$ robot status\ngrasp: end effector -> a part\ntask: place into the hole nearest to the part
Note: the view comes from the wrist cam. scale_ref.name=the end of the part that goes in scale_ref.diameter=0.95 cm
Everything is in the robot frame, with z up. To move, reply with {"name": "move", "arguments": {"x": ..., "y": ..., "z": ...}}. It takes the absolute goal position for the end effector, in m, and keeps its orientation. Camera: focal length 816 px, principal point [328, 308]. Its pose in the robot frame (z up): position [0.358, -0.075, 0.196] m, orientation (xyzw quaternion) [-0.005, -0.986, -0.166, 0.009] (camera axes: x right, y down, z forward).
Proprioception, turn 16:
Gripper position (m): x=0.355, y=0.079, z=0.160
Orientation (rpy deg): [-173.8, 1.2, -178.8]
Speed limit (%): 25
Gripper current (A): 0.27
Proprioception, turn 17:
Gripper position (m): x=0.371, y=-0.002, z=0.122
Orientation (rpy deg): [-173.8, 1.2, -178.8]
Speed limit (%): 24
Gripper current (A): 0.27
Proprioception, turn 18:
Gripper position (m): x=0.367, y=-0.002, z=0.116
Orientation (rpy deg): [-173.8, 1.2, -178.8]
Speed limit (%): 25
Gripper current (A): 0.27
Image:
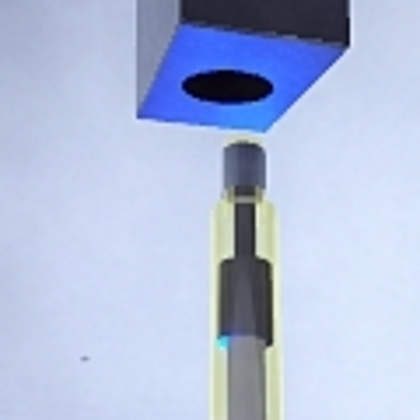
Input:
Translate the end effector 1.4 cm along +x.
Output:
{"name": "move", "arguments": {"x": 0.381, "y": -0.002, "z": 0.116}}

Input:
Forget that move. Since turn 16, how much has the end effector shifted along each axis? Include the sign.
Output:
x=0.012, y=-0.081, z=-0.044
